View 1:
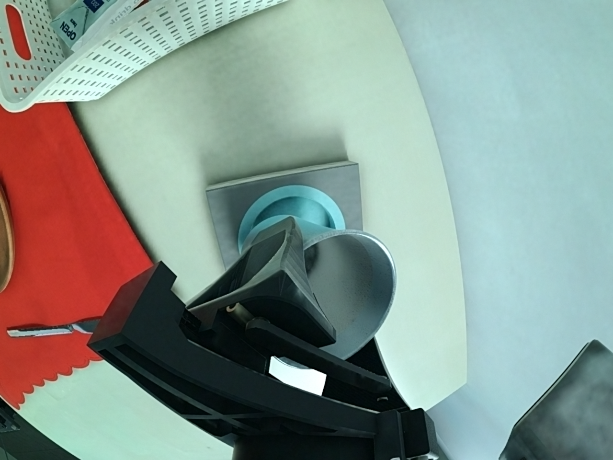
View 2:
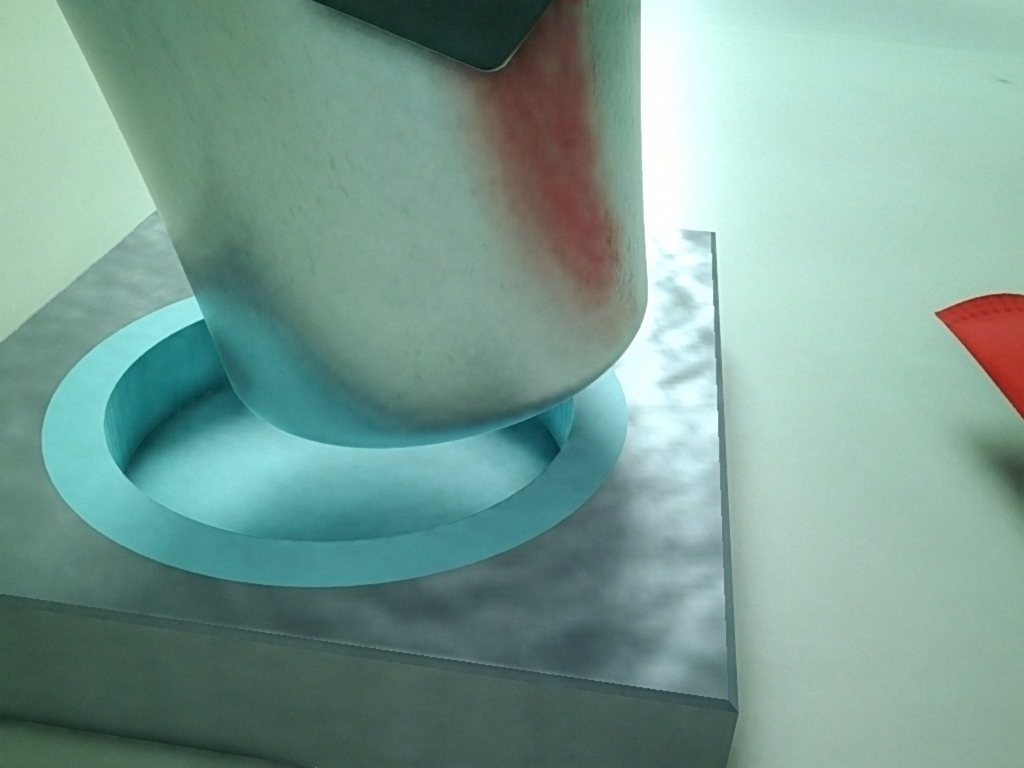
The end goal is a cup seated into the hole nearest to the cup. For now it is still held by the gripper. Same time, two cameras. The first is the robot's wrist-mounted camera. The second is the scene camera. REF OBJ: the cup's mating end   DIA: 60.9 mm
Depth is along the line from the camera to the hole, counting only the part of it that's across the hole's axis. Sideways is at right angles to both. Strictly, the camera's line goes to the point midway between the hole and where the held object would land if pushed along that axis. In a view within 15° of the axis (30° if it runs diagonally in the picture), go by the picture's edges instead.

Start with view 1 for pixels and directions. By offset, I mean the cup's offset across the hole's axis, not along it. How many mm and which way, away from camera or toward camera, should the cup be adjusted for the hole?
2 mm toward the camera.
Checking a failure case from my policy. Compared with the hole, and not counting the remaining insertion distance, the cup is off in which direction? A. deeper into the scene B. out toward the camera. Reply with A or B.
A
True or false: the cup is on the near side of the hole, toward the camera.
False
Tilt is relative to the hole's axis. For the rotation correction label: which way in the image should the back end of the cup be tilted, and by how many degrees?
Left, 12°
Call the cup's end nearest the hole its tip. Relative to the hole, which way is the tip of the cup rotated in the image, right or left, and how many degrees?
Left, 12 degrees
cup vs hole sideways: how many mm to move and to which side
14 mm, right
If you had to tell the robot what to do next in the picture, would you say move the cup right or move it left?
I'd say move it right.
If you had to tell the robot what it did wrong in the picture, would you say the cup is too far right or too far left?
I'd say it's too far left.
